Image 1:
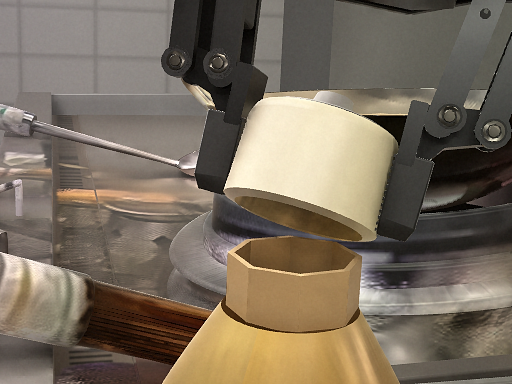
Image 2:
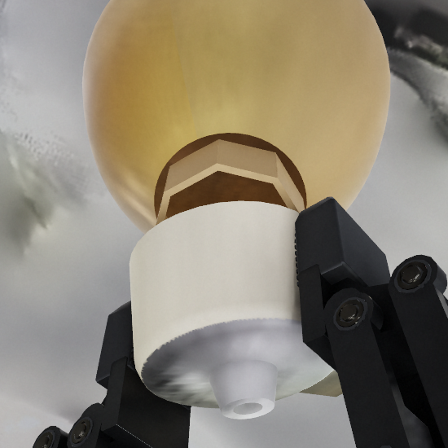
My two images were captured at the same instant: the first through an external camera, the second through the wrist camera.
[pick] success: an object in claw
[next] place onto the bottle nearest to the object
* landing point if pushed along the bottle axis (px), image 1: [295, 254]
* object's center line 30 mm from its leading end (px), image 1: [334, 101]
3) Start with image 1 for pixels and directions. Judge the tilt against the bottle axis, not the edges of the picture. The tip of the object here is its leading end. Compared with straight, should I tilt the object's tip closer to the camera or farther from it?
Farther from the camera.
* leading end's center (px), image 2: [226, 255]
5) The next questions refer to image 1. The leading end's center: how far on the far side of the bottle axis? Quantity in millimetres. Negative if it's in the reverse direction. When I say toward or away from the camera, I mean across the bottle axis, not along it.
-0.3
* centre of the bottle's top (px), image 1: [295, 254]
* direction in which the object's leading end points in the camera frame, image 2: [-0.09, -0.80, 0.60]
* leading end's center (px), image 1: [297, 220]
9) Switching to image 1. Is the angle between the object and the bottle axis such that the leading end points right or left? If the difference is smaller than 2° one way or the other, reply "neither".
left
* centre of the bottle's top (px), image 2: [228, 235]
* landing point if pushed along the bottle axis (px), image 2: [227, 234]
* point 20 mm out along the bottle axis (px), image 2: [226, 289]
